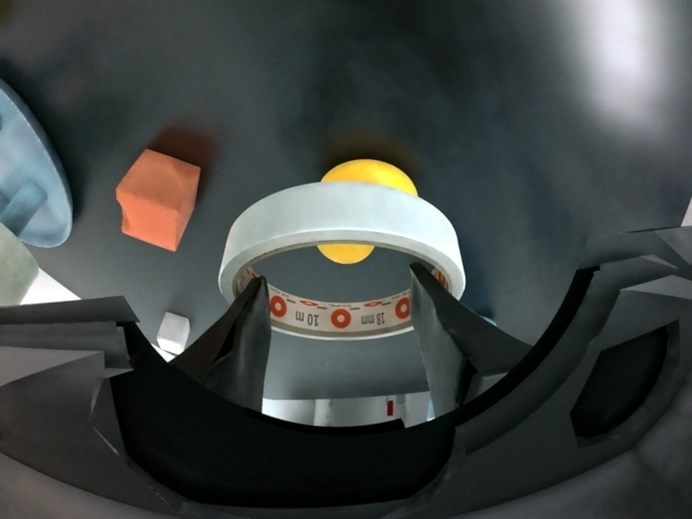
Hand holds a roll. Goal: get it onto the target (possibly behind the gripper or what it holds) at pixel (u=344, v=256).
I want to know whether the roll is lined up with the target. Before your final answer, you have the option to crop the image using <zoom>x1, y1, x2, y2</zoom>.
<zoom>200, 80, 510, 390</zoom>
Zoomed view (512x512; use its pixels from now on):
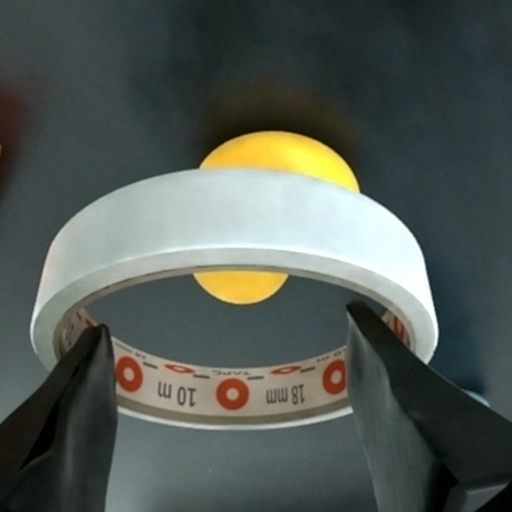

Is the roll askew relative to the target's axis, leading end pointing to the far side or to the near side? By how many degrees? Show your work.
If it were straight, the roll would be seen about 53° from end-on
It's seen about 58° from end-on
Its back end leans 58 - 53 = 5° to the far side, so its leading end points to the near side
Answer: near side, 5 degrees

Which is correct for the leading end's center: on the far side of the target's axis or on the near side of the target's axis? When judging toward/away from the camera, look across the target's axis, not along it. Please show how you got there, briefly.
Leading end at x=235, y=300, target at x=238, y=290
Gap along the axis ≈ 7.7 mm
Pushed straight on, it lands at x=237, y=275
Its miss has a component of 15.6 px to the near side
Scale that way ≈ 2.51 px/mm
Offset = 15.6 / 2.51 = 6.2 mm
Answer: near side

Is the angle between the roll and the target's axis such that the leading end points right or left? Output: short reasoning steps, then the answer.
Leading end at x=235, y=300
10 mm back along its center line: x=234, y=337
If it were straight, that would be at x=231, y=335
The difference has a component of 3.0 px right
At about 4.4 px/mm, that's 3.0 / 4.4 = 0.7 mm
Its back end leans asin(0.7 / 10) = 4° that way, so its leading end points left
Answer: left

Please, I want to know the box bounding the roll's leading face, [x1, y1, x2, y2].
[47, 163, 423, 376]

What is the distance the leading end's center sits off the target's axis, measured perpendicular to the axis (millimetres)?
6.2 mm
